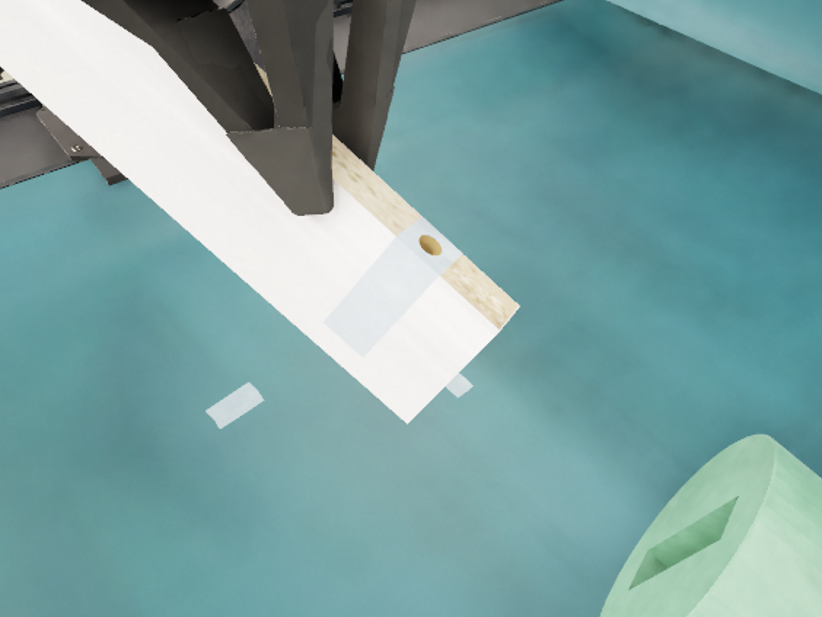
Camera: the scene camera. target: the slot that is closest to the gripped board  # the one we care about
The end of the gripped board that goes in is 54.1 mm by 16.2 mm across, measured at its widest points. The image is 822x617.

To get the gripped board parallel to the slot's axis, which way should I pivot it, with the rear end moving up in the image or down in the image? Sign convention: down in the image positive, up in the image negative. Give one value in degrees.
3

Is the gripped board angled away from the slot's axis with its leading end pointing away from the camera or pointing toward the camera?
Away

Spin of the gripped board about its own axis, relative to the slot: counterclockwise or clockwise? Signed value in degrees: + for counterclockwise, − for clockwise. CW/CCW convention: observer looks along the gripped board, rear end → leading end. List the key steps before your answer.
Across its leading end, its midline runs from (419, 410) to (510, 318)
Matched to the slot, that would run from (428, 399) to (500, 329)
So it's rolled about 14° counterclockwise
Final answer: 14

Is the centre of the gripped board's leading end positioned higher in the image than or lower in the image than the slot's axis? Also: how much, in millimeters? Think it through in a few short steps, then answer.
Leading end at (462, 366), slot at (680, 545)
Gap along the axis ≈ 92.5 mm
Pushed straight in, it lands at (683, 543)
Its miss has a component of 3.5 px up in the image
Scale that way ≈ 3.08 px/mm
Offset = 3.5 / 3.08 = 1.1 mm
Final answer: 1.1 mm higher
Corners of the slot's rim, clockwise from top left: (647, 550), (739, 495), (720, 539), (627, 591)
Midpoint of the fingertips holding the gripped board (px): (331, 184)
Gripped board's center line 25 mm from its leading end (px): (403, 314)
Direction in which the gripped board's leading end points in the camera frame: [0.73, 0.68, 0.11]
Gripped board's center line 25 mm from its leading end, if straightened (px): (400, 317)
